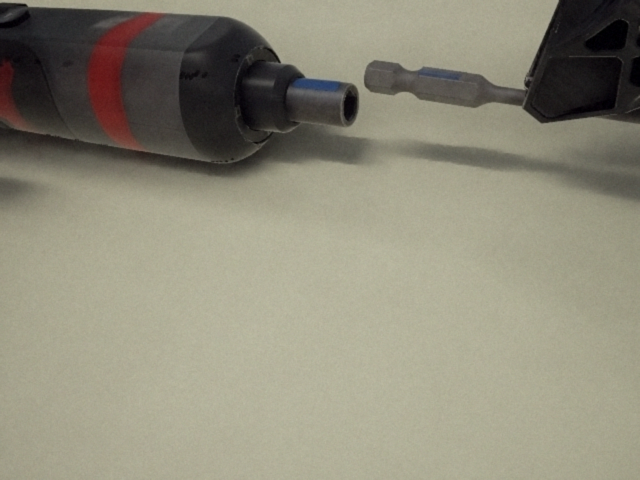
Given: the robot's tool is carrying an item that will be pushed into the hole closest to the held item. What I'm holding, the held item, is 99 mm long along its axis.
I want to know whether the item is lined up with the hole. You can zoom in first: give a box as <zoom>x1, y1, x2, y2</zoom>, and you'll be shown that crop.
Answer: <zoom>280, 0, 490, 210</zoom>
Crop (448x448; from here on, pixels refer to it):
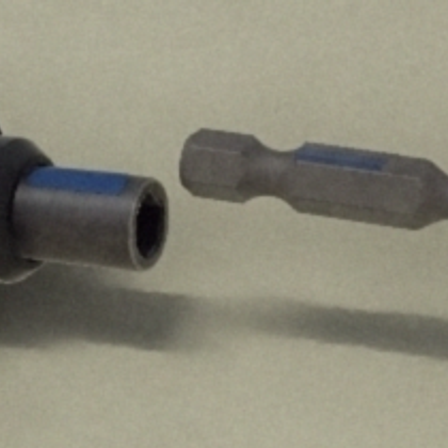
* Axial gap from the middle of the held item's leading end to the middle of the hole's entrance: 5 mm

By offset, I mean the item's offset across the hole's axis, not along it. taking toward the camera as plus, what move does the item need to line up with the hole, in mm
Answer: -2 mm

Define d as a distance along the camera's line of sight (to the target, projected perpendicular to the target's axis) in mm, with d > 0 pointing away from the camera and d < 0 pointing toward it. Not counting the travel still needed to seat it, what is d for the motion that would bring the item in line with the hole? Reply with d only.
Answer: 2
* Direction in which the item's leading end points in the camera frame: [-0.91, -0.22, 0.36]
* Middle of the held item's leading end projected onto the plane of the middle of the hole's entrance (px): [148, 157]

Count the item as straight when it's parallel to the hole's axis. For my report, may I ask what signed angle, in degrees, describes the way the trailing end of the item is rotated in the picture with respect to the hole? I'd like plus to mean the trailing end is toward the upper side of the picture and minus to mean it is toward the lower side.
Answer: -3°

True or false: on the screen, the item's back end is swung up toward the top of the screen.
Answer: False
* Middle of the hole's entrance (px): [150, 225]
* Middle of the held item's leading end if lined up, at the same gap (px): [189, 229]
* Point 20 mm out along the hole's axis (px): [324, 244]
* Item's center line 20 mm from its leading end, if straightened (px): [369, 177]
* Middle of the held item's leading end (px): [187, 160]
